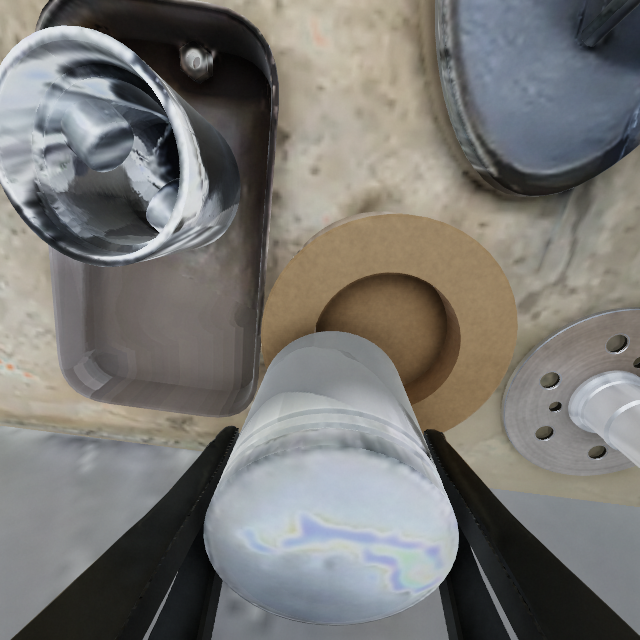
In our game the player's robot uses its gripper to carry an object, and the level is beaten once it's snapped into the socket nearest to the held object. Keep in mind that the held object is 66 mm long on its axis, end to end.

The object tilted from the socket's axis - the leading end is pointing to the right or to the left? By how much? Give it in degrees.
left, 1°
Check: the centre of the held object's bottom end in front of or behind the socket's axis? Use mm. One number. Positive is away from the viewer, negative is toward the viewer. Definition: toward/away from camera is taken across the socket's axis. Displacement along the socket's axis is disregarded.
18
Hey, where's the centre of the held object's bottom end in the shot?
(331, 396)
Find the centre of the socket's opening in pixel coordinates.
(385, 347)
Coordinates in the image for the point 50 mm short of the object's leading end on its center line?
(332, 506)
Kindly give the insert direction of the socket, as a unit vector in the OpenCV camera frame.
[0.05, -0.35, 0.94]
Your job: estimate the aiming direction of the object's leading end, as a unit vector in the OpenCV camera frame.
[0.03, -0.35, 0.94]
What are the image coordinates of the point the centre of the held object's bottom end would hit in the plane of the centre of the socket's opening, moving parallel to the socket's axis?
(331, 390)
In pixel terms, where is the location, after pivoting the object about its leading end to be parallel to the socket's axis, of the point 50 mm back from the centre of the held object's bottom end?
(328, 506)
